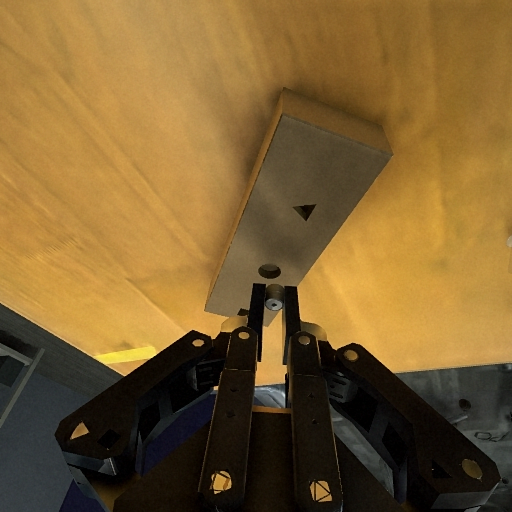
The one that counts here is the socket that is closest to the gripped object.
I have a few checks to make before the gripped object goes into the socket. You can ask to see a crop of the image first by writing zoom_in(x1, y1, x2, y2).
zoom_in(240, 240, 340, 340)
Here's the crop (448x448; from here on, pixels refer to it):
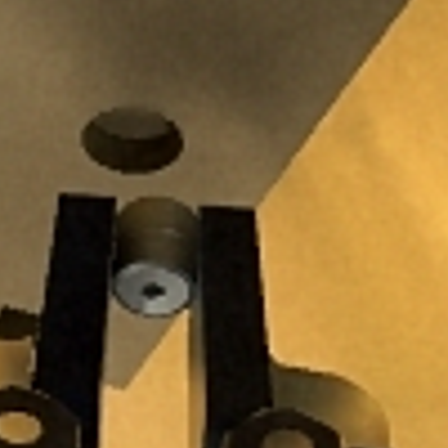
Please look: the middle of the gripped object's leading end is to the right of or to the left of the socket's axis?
Right
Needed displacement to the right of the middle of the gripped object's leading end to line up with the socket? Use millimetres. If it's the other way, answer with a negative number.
-3.9
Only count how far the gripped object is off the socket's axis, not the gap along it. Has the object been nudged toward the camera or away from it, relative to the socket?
Toward it
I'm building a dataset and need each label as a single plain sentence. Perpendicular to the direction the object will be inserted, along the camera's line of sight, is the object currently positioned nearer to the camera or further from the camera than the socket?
It is positioned nearer to the camera.
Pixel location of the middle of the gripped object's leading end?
(157, 223)
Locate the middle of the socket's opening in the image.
(132, 141)
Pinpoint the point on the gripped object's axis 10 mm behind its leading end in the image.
(153, 286)
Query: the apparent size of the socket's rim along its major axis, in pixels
102 px
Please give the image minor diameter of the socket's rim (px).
66 px
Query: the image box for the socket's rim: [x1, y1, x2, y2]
[81, 107, 183, 174]
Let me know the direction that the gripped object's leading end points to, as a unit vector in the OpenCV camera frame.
[0.09, -0.66, 0.75]
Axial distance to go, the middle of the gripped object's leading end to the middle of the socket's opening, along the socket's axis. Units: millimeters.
18.4 mm
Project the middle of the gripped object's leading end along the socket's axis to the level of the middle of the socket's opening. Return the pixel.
(163, 112)
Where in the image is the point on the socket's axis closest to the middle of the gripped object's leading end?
(124, 252)
